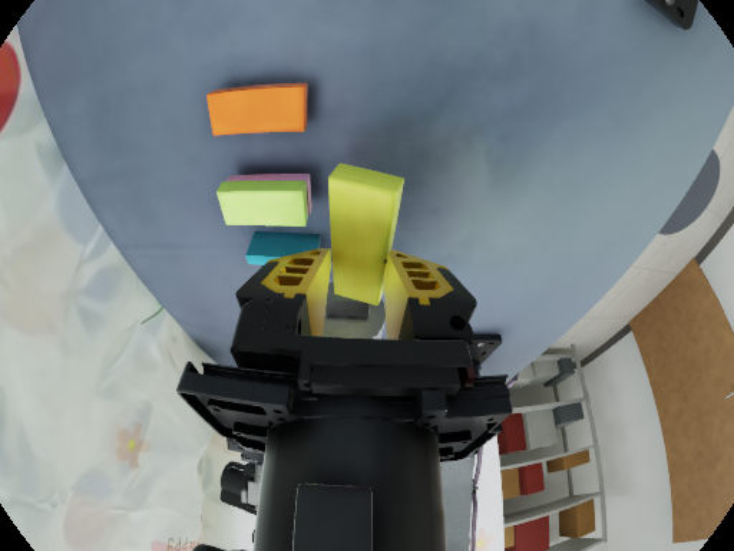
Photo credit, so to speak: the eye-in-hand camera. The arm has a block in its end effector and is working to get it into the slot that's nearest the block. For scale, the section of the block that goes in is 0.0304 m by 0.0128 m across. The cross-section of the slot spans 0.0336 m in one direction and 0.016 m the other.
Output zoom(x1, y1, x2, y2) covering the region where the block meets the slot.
zoom(250, 160, 460, 370)
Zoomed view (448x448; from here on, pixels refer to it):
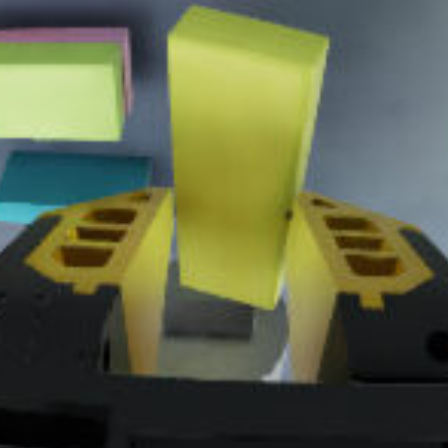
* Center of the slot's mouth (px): [206, 320]
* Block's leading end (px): [232, 283]
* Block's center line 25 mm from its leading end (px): [235, 236]
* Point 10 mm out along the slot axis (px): [206, 304]
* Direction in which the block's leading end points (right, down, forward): [-0.06, 0.57, 0.82]
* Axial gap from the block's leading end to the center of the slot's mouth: 21.7 mm
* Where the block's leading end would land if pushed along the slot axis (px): [229, 320]
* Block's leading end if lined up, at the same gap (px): [207, 283]
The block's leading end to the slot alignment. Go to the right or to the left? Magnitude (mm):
8.0 mm left
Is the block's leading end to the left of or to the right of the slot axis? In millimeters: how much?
8.0 mm right
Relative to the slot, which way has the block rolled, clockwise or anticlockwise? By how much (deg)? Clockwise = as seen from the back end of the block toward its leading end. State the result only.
16 deg clockwise
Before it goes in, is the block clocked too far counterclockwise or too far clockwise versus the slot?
clockwise
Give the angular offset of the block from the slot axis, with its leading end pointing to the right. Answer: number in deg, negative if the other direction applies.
+1
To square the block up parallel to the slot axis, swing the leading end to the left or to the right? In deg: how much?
1 deg left
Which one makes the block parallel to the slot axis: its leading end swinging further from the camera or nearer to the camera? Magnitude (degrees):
4 deg nearer
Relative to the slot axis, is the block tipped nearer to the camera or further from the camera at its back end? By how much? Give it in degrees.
4 deg nearer
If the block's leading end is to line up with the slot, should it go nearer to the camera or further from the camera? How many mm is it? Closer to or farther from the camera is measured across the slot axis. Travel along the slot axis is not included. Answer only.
0.4 mm nearer
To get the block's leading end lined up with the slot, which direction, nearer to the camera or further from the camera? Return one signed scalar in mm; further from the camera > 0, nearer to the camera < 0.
-0.4
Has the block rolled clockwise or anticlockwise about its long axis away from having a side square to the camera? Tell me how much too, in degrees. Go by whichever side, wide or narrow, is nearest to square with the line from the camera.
16 deg clockwise
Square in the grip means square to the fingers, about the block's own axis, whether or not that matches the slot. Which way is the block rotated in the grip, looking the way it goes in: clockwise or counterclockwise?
clockwise
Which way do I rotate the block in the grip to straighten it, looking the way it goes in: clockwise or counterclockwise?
counterclockwise
